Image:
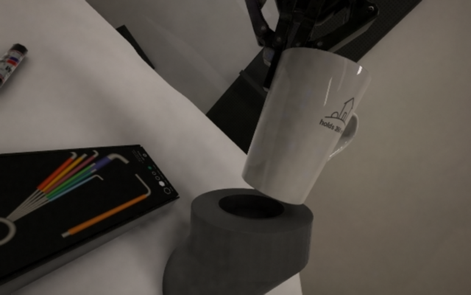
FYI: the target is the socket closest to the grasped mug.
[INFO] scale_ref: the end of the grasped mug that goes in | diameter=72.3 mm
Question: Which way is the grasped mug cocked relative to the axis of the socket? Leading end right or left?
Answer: Left
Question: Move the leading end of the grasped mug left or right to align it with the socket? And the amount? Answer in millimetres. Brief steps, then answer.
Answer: Leading end at [271, 186], socket at [251, 204]
Gap along the axis ≈ 24.7 mm
Pushed straight in, it lands at [269, 209]
Its miss has a component of 19.2 px right
Scale that way ≈ 0.93 px/mm
Offset = 19.2 / 0.93 = 20.6 mm
Answer: Left, 20.6 mm
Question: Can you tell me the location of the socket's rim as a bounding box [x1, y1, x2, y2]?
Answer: [218, 194, 284, 218]
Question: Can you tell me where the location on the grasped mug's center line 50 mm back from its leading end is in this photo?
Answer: [290, 142]
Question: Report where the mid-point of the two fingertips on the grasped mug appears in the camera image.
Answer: [271, 92]
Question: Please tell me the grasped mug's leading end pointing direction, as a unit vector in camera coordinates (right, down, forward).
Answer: [-0.36, 0.92, 0.16]
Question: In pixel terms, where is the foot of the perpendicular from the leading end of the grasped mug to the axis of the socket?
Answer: [252, 182]
